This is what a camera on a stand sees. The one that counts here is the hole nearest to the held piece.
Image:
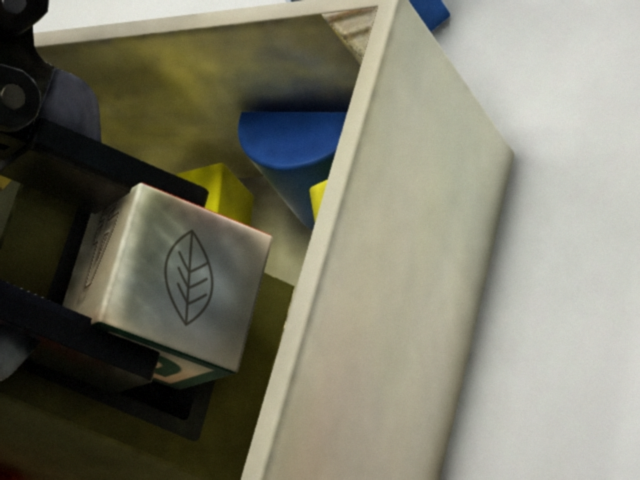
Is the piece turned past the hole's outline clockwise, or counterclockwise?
counterclockwise
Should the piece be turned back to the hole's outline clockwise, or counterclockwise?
clockwise
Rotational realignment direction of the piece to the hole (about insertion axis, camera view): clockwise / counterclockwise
clockwise
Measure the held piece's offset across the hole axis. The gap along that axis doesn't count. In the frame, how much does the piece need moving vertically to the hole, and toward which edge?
4 mm, toward the bottom edge
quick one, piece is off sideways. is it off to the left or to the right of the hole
to the left
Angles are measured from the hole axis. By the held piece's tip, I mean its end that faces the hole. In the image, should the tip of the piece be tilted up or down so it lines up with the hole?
down
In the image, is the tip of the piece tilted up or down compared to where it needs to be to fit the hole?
up
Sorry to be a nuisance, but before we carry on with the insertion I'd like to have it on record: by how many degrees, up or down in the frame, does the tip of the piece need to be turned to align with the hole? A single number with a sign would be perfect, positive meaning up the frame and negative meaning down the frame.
-8.9°
